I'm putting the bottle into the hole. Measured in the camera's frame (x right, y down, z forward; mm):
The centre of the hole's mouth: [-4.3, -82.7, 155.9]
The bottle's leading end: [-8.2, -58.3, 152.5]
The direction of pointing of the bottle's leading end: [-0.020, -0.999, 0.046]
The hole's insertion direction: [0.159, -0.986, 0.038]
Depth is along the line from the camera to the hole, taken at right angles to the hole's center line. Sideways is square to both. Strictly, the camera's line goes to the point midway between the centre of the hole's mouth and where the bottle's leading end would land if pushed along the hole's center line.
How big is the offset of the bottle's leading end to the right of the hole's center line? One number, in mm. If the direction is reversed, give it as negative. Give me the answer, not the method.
-0.3
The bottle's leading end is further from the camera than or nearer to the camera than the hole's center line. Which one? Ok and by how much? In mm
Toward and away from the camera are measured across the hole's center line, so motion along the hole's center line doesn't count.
Nearer, 2.4 mm
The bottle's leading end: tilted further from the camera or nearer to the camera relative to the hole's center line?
Further
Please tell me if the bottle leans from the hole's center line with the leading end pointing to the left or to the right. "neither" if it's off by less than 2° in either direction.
Left
